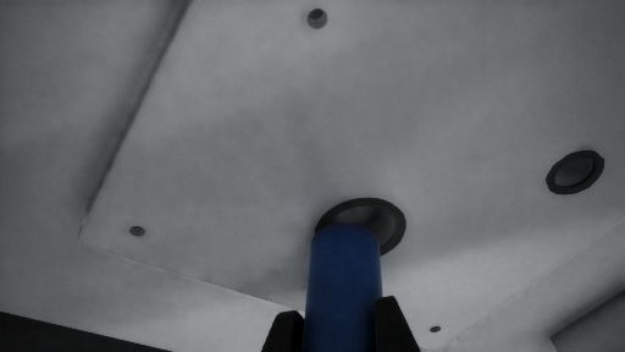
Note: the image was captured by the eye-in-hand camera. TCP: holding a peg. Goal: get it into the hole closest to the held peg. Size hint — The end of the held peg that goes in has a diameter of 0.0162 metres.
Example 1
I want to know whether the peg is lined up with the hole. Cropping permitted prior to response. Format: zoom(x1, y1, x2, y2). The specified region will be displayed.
zoom(220, 112, 460, 352)
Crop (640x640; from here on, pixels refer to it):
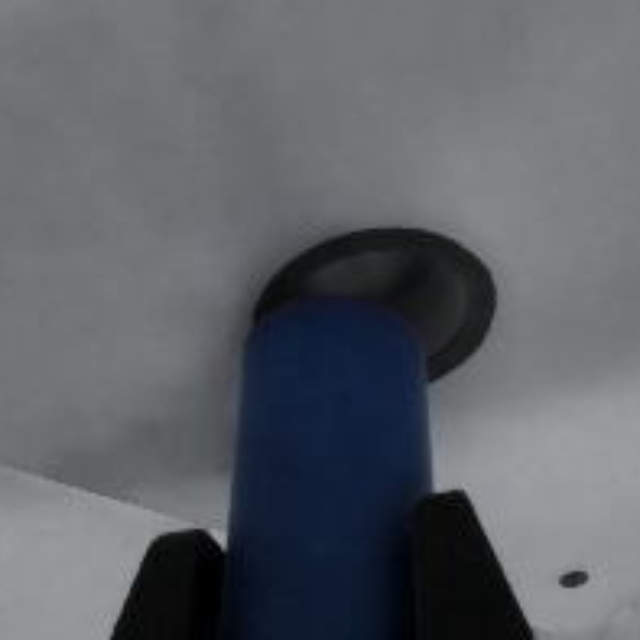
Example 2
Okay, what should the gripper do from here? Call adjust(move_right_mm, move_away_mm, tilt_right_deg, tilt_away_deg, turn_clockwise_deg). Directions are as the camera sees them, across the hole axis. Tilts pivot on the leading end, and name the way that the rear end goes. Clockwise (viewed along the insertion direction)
adjust(4.2, -1.1, 7, 2, 0)
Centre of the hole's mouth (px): (374, 319)
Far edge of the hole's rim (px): (385, 380)
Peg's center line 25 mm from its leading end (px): (335, 614)
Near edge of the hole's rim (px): (362, 252)
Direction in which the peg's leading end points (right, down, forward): [0.04, -0.64, 0.77]
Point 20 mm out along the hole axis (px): (417, 512)
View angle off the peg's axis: 48°
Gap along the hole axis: 2.1 mm
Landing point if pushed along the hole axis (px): (329, 337)
